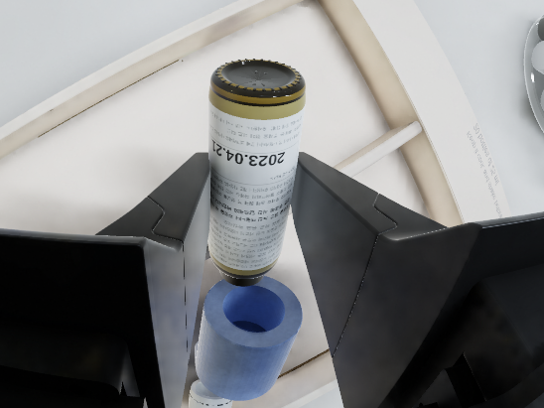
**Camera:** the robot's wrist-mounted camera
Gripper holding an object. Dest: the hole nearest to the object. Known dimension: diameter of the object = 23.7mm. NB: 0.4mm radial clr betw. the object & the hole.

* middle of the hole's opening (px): [254, 307]
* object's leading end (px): [242, 268]
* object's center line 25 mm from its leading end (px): [247, 214]
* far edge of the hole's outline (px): [259, 286]
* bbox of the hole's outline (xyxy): [222, 285, 285, 332]
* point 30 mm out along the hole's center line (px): [269, 251]
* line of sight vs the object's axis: 39.6 deg
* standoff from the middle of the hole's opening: 24.4 mm
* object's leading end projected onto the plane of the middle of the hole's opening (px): [232, 312]

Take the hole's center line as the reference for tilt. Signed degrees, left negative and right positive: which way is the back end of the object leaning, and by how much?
-3.4°

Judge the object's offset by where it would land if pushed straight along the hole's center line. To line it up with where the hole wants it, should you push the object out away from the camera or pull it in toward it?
Push out

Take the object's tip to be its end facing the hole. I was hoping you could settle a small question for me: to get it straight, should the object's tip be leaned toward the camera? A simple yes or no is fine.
Yes

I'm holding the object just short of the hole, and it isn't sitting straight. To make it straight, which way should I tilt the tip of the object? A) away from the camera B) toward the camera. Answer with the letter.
B
